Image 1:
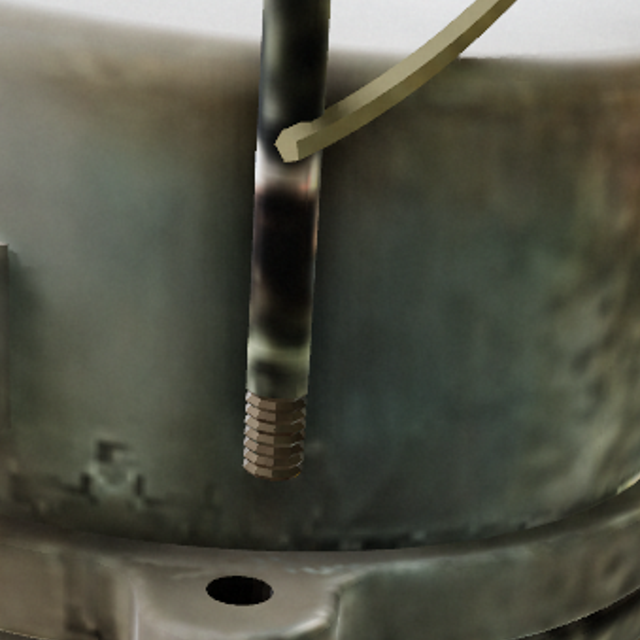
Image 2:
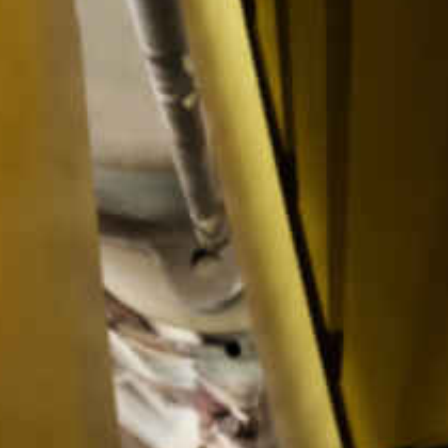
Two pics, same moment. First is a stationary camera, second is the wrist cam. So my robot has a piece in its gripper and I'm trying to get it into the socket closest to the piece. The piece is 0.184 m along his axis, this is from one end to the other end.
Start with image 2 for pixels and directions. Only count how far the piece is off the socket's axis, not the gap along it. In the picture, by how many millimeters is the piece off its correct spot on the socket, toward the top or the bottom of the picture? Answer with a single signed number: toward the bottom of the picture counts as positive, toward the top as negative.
-2.4 mm
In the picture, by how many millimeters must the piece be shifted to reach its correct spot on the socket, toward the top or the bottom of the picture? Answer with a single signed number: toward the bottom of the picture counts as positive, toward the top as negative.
+2.4 mm
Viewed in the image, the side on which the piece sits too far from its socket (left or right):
Right
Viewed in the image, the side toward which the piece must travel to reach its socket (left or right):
Left
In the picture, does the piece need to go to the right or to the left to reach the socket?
It needs to go to the left.
